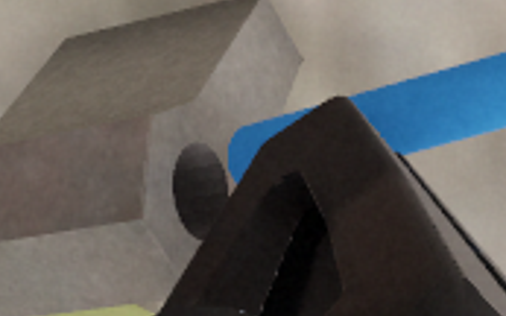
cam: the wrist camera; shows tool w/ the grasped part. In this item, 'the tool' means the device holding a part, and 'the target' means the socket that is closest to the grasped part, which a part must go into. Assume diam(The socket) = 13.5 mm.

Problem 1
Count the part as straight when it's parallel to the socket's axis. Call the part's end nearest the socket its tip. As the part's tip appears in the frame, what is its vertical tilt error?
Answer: Tip tilted down
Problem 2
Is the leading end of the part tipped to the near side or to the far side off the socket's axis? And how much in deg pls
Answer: far side, 9 deg
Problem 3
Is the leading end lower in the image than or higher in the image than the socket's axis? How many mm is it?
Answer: higher, 2.9 mm
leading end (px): (247, 161)
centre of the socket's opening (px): (201, 190)
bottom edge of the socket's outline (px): (208, 241)
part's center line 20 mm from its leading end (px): (356, 131)
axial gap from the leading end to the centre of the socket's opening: 8.5 mm
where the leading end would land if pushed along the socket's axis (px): (198, 170)
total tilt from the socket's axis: 10 deg
